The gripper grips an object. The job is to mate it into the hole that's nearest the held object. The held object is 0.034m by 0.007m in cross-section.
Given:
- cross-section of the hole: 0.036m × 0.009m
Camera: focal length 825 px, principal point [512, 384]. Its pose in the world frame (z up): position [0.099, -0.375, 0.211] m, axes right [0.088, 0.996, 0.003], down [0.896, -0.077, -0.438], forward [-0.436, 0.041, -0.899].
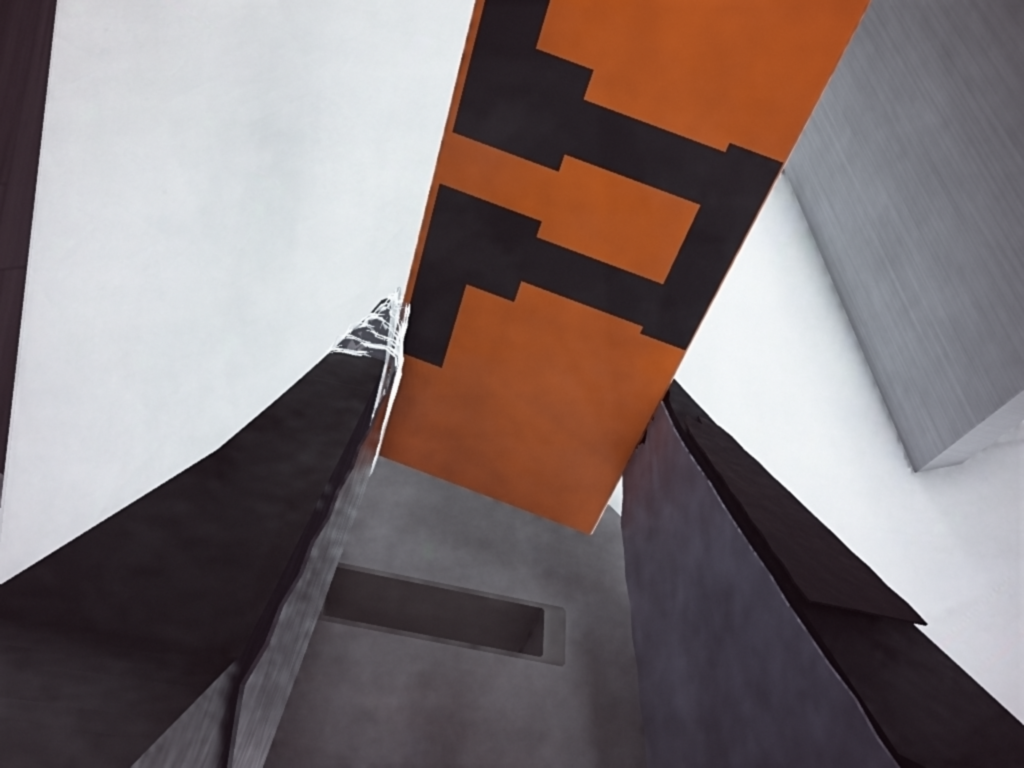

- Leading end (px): [484, 478]
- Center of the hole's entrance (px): [437, 611]
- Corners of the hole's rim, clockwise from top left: [332, 566], [544, 608], [542, 657], [320, 614]
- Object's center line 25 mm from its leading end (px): [534, 344]
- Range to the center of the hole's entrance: 13.9 cm
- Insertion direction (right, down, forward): [-0.26, 0.70, 0.67]
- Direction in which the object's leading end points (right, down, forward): [-0.27, 0.75, 0.61]
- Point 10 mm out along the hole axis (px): [450, 578]
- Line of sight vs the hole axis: 32°
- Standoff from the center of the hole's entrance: 27.6 mm
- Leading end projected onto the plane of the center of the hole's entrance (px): [445, 581]

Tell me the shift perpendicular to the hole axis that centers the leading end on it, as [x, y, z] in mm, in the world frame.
[5.2, -1.4, 2.2]

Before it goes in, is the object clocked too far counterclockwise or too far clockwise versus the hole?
clockwise

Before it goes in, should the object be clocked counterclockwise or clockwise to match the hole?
counterclockwise

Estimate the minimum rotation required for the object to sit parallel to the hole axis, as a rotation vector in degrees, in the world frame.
[2, 4, -1]

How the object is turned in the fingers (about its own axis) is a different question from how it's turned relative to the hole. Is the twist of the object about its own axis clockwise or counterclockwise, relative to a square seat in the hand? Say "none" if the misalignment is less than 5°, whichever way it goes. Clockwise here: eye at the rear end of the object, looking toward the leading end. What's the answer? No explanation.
Clockwise

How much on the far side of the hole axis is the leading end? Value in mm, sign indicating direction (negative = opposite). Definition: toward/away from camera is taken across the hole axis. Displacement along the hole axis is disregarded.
+5.8

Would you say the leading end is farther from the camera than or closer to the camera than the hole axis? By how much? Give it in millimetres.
5.8 mm farther

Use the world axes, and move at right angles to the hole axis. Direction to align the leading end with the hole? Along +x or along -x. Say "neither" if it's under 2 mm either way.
+x

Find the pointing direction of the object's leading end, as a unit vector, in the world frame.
[0.38, -0.31, -0.87]

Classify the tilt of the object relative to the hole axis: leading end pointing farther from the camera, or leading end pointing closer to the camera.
Closer
